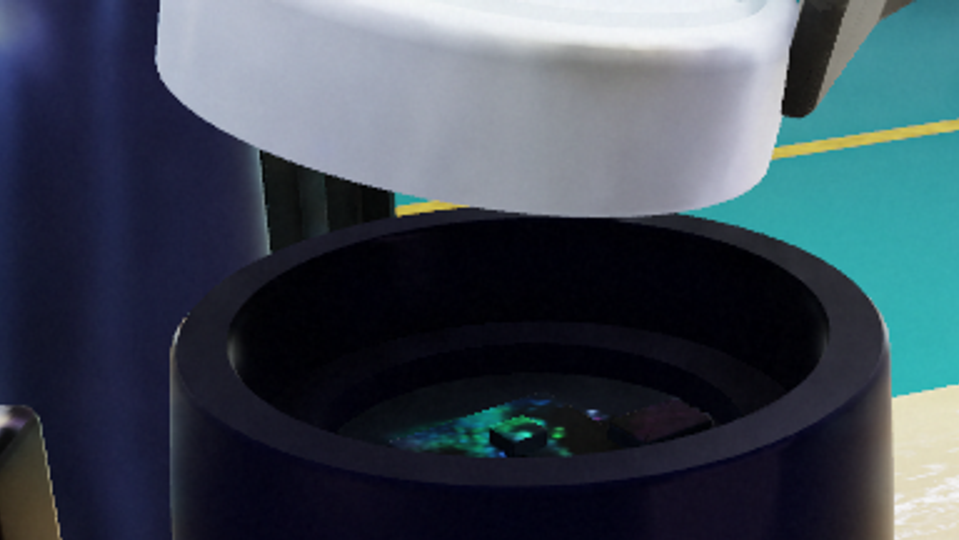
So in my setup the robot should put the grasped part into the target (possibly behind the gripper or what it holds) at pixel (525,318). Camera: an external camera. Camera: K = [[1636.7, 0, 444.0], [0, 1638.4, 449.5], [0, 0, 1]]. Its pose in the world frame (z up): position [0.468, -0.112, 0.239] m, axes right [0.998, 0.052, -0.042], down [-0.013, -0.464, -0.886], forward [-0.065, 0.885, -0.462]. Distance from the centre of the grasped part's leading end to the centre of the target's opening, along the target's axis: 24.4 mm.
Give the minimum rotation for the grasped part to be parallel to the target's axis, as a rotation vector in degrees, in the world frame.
[-2, -12, 0]
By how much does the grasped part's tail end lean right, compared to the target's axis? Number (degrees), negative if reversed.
12
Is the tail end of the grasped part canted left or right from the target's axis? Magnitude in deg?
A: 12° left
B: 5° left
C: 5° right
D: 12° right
D
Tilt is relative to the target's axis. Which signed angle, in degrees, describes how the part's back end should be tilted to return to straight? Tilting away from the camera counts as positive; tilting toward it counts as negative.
+2°
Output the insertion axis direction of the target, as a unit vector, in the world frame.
[0.00, 0.00, -1.00]
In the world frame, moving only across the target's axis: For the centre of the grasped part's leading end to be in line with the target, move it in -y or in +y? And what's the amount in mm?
+y, 1.6 mm
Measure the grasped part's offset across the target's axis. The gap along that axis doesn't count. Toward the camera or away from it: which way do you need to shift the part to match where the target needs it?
Away
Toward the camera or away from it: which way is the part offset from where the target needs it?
Toward
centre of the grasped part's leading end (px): [466, 93]
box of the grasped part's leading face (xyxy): [157, 0, 768, 216]
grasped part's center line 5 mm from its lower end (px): [475, 43]
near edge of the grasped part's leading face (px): [462, 205]
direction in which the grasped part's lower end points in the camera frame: [-0.16, 0.86, 0.49]
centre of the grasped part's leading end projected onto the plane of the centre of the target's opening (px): [475, 324]
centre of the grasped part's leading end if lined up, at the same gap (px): [520, 88]
